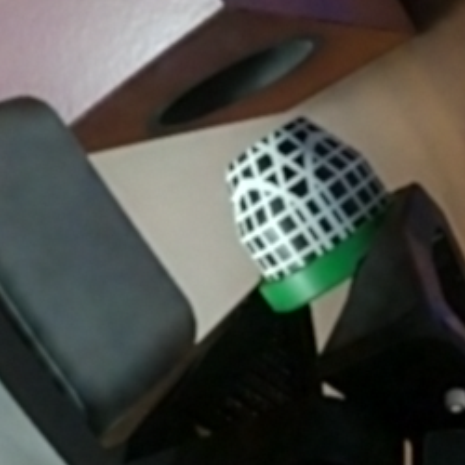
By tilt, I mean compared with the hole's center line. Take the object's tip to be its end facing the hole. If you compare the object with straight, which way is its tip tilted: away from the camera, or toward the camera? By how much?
Toward the camera, 1.7 degrees
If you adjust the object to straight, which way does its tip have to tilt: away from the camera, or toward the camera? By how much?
Away from the camera, 1.7 degrees
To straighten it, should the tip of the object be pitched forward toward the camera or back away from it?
The tip should be pitched back away from the camera.
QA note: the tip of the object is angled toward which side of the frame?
Left
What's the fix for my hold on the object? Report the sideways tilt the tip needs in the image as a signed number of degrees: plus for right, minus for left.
7.5°
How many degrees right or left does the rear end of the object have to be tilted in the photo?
7.5° left.
